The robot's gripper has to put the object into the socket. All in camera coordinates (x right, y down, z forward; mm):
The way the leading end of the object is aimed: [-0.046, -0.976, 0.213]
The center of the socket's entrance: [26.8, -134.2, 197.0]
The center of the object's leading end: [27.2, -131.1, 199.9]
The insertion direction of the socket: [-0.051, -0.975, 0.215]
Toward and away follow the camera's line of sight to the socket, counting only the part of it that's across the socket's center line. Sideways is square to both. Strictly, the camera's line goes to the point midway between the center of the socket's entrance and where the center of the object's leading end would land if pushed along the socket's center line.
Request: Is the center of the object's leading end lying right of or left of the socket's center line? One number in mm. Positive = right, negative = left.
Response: -0.5
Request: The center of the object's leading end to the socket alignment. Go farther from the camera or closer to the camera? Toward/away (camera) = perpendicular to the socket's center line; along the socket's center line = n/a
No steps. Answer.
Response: closer
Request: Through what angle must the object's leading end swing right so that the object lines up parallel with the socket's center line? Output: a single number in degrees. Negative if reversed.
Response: -0.3
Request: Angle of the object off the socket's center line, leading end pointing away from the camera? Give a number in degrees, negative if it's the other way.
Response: -0.1
